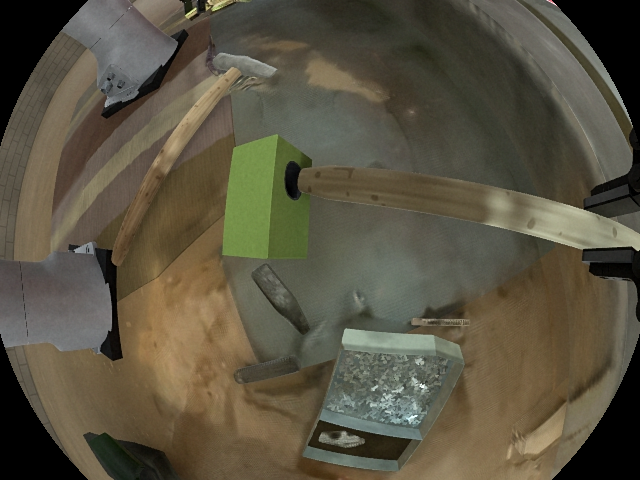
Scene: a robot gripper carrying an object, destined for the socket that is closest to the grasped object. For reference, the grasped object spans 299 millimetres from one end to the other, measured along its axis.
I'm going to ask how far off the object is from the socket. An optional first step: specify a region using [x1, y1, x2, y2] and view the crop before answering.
[270, 100, 440, 270]
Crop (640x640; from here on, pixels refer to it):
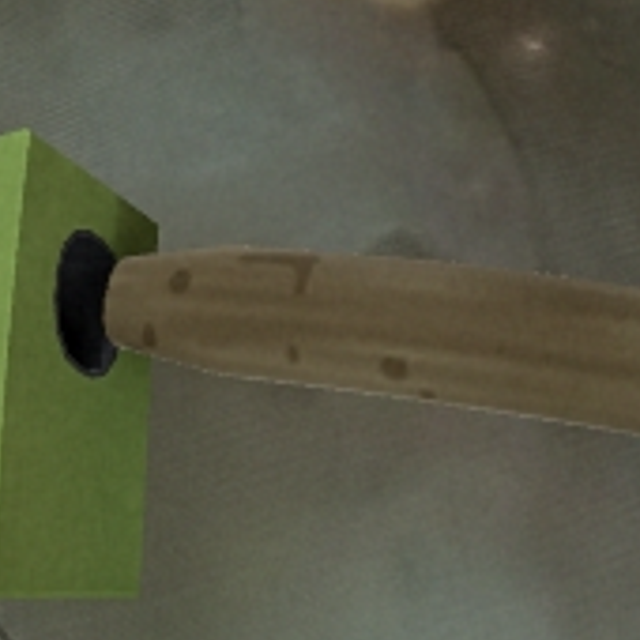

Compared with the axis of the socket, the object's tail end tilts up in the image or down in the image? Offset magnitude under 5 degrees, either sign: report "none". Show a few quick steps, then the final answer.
Leading end at [125, 302]
50 mm back along its center line: [415, 326]
If it were straight, that would be at [418, 274]
The difference has a component of 50.5 px down in the image
At about 6.72 px/mm, that's 50.5 / 6.72 = 7.5 mm
Its tail end leans asin(7.5 / 50) = 9° that way, so its leading end points up in the image
Answer: Down

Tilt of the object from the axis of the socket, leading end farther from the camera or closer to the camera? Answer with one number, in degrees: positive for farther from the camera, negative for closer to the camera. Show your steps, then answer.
If it were straight, the object would be seen about 60° from end-on
It's seen about 58° from end-on
Its tail end leans 60 - 58 = 2° closer to the camera, so its leading end points farther from the camera
Answer: 2

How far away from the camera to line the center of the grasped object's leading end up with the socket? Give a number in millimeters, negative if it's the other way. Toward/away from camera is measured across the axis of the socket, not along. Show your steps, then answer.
Leading end at [125, 302], socket at [90, 303]
Gap along the axis ≈ 3.7 mm
Pushed straight in, it lands at [107, 305]
Its miss has a component of 16.0 px farther from the camera
Scale that way ≈ 3.08 px/mm
Offset = 16.0 / 3.08 = 5.2 mm
Answer: -5.2

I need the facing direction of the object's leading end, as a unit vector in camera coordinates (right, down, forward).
[-0.88, -0.18, 0.45]

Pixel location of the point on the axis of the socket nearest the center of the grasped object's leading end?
[109, 300]
